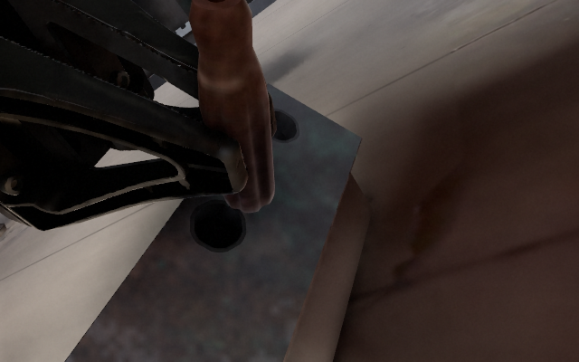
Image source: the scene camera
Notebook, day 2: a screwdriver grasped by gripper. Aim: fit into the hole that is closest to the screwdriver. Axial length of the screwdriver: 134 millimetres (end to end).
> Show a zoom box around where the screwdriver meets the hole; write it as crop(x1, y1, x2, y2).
crop(100, 80, 340, 320)
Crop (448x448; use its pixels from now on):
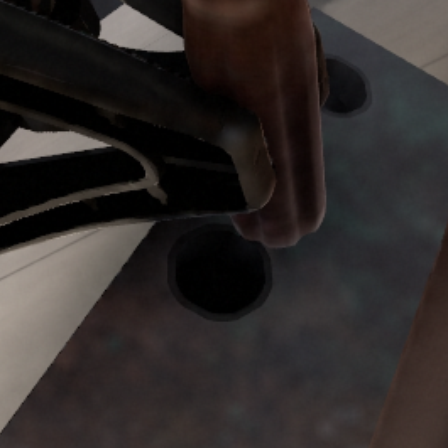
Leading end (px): (279, 214)
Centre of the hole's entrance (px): (221, 270)
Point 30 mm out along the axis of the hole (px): (266, 172)
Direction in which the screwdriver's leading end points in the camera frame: [0.00, 0.58, 0.81]
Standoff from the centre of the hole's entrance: 15.6 mm
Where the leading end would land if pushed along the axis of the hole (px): (254, 259)
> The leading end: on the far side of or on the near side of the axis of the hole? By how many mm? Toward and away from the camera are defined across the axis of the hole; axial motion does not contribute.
Far side, 4.5 mm
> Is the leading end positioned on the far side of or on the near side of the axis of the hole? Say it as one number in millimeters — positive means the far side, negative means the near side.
4.5
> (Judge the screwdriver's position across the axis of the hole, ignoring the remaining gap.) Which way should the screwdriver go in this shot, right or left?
It should go left.
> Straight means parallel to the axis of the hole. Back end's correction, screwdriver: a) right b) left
a
